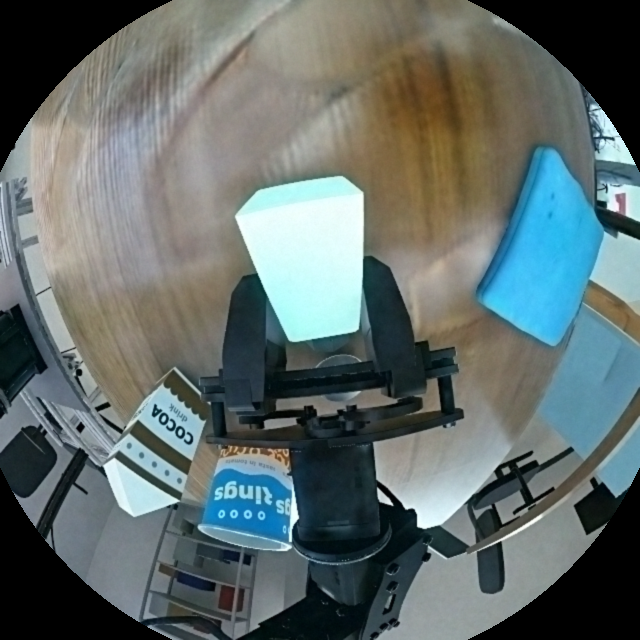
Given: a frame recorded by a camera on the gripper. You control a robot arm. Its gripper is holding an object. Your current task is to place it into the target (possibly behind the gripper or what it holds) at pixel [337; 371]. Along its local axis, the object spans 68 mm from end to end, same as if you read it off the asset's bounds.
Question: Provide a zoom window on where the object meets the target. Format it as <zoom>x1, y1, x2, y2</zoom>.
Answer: <zoom>140, 130, 420, 410</zoom>
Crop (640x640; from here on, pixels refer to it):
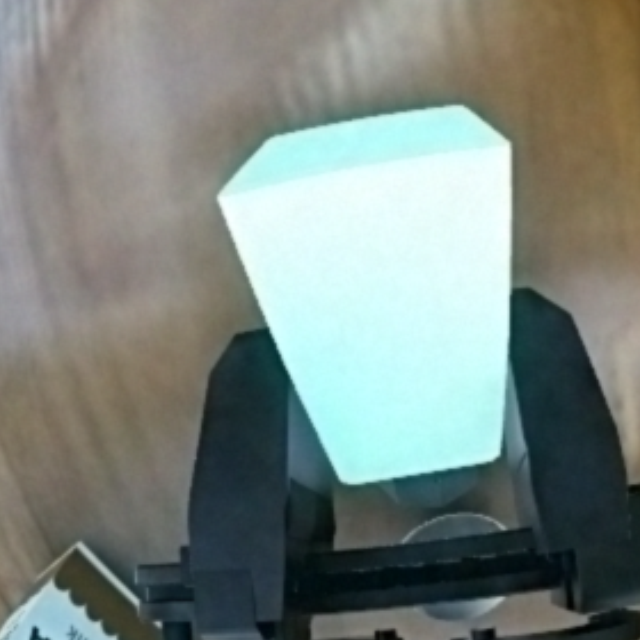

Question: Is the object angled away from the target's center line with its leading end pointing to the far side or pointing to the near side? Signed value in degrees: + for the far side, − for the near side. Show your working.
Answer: If it were straight, the object would be seen about 56° from end-on
It's seen about 45° from end-on
Its back end leans 56 - 45 = 11° to the near side, so its leading end points to the far side
So: 11

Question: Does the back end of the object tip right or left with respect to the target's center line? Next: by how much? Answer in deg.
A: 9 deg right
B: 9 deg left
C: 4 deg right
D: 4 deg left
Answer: C

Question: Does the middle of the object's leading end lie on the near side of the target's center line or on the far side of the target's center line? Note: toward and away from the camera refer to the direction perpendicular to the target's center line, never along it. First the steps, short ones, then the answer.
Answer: Leading end at [428, 468], target at [452, 551]
Gap along the axis ≈ 20.9 mm
Pushed straight in, it lands at [448, 540]
Its miss has a component of 11.5 px to the far side
Scale that way ≈ 2.92 px/mm
Offset = 11.5 / 2.92 = 3.9 mm
So: Far side

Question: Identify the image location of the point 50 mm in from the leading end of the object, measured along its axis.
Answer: [389, 243]

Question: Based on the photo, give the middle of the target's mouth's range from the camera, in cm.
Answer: 12.6 cm

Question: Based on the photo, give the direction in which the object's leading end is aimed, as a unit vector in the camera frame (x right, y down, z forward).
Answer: [0.14, 0.74, 0.66]

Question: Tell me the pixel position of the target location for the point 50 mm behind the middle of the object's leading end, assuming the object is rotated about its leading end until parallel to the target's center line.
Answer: [364, 233]

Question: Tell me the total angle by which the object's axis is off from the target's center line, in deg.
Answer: 12 deg
